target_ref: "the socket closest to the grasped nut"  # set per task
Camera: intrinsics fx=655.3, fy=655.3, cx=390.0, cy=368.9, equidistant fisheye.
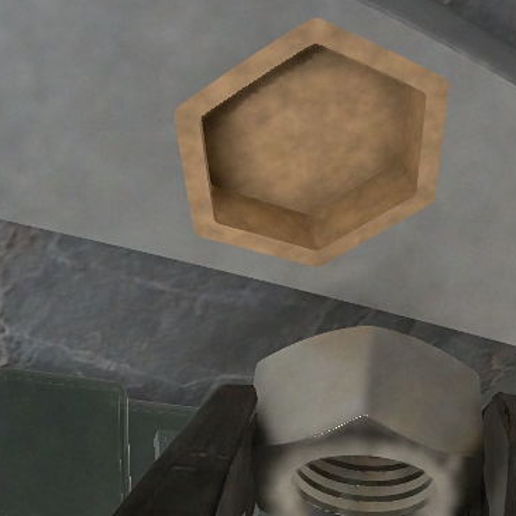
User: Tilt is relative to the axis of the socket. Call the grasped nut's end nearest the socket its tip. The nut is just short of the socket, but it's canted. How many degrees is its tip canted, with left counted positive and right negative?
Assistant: -15.5°
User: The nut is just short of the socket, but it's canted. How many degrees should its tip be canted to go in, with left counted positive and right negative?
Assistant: +15.5°
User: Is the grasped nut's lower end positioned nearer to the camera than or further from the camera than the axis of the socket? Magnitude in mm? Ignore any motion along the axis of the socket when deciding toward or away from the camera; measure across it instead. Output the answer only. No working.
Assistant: Further, 17.9 mm
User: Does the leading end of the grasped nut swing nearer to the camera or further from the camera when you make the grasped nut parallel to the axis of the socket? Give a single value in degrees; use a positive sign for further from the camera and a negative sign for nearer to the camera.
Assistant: -3.7
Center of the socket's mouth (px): [315, 157]
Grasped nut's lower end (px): [366, 395]
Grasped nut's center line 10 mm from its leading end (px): [362, 473]
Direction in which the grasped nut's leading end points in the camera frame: [0.02, -0.79, 0.62]
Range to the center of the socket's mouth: 7.6 cm
